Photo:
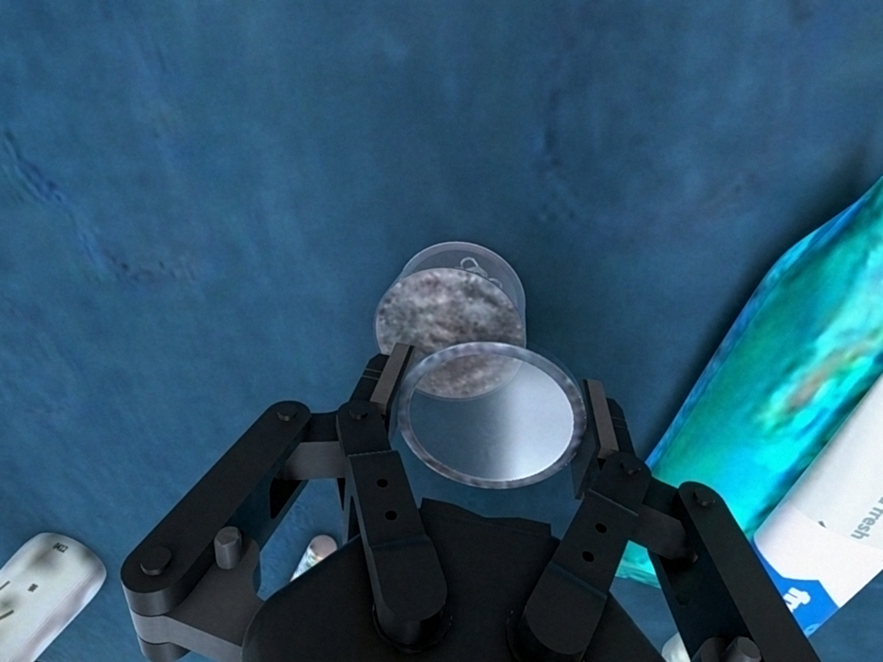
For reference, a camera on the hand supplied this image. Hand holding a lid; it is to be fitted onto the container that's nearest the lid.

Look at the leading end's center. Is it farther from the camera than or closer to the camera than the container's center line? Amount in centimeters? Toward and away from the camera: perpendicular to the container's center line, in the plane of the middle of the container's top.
farther, 0.5 cm

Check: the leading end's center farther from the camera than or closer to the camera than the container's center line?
farther

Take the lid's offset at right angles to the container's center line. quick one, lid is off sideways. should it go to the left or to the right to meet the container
to the left

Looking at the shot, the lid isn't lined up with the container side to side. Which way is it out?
Right
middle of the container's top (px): (448, 337)
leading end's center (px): (489, 410)
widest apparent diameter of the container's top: 155 px
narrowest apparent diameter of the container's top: 130 px
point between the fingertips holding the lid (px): (492, 385)
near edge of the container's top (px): (462, 267)
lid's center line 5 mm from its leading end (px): (488, 420)
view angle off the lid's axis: 40°
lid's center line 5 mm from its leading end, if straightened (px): (488, 420)
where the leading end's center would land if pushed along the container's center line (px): (497, 360)
